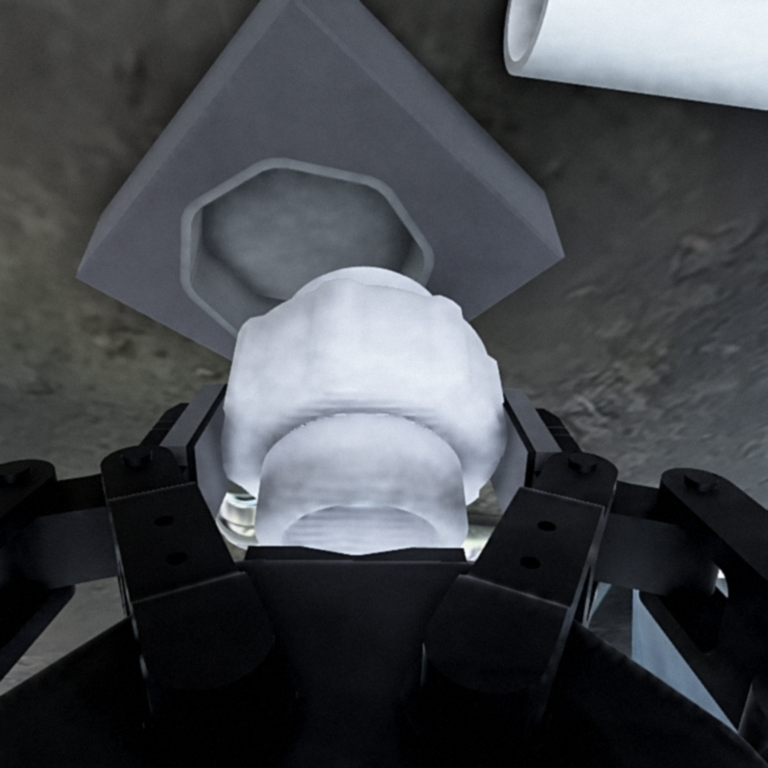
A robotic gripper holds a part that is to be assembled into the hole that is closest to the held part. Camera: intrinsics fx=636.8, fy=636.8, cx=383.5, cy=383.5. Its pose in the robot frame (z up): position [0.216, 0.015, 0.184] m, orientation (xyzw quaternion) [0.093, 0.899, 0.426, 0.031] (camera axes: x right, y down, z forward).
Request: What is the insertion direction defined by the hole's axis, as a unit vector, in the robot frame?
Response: [0.00, 0.00, -1.00]

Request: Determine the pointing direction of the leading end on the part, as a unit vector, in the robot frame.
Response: [0.00, 0.05, -1.00]

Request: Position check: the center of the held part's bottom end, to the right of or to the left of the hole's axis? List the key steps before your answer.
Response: Leading end at (364, 325), hole at (306, 273)
Gap along the axis ≈ 22.9 mm
Pushed straight in, it lands at (363, 269)
Its miss has a component of 57.3 px right
Scale that way ≈ 3.45 px/mm
Offset = 57.3 / 3.45 = 16.6 mm
Final answer: Right

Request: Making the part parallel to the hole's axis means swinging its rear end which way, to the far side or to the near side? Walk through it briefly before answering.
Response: Leading end at (364, 325)
50 mm back along its center line: (362, 483)
If it were straight, that would be at (364, 489)
The difference has a component of 5.7 px to the near side
At about 2.38 px/mm, that's 5.7 / 2.38 = 2.4 mm
Its rear end leans asin(2.4 / 50) = 3° that way, so its leading end points to the far side
Final answer: Far side

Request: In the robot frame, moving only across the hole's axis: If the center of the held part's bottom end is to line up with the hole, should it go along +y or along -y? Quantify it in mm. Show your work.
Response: Move right ≈ -16.6 mm, along [-0.96, 0.28, 0.00]
Move to the far side ≈ 2.8 mm, along [0.28, 0.96, 0.00]
y: -16.6 × 0.28 + 2.8 × 0.96 = -2.0 mm
Final answer: -y, 2.0 mm

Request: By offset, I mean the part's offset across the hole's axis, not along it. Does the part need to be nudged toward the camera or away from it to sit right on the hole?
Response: Away from it

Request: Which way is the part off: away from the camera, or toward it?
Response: toward

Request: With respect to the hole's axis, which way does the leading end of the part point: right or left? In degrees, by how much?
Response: Right, 1°

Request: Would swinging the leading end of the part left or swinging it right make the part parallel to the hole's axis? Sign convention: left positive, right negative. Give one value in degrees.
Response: 1
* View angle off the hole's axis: 41°
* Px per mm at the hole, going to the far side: 2.6
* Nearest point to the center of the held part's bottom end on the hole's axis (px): (301, 329)
